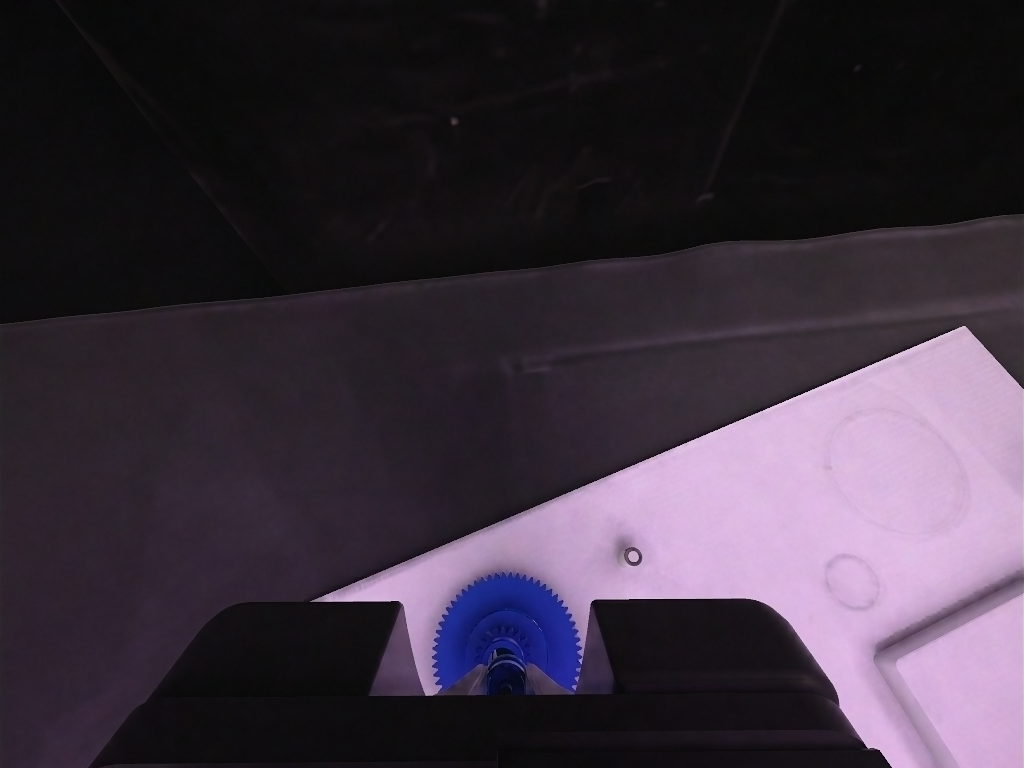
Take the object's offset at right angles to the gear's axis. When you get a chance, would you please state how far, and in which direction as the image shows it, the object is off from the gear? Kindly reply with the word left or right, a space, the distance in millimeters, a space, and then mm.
right 2 mm
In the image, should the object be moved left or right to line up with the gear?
Left
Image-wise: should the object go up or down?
Up
